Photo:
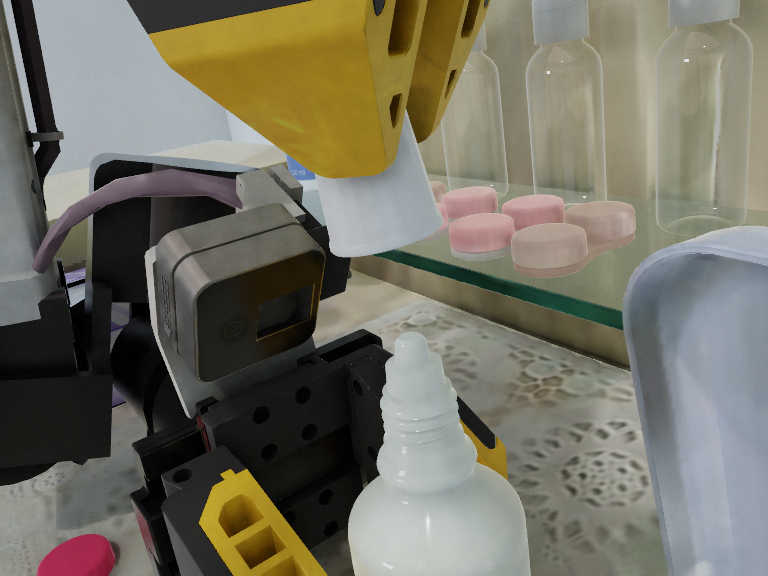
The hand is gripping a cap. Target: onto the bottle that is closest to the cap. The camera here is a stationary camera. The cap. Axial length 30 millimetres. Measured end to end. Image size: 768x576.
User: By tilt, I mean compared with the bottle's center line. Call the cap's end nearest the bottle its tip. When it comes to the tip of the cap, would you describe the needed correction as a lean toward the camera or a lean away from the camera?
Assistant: Away

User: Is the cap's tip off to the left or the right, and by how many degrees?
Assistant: The right, 6°

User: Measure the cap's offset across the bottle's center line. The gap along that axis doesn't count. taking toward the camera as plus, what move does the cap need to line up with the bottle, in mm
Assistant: +0.9 mm

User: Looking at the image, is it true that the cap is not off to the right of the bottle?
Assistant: Yes

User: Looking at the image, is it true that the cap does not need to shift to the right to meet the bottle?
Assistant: No
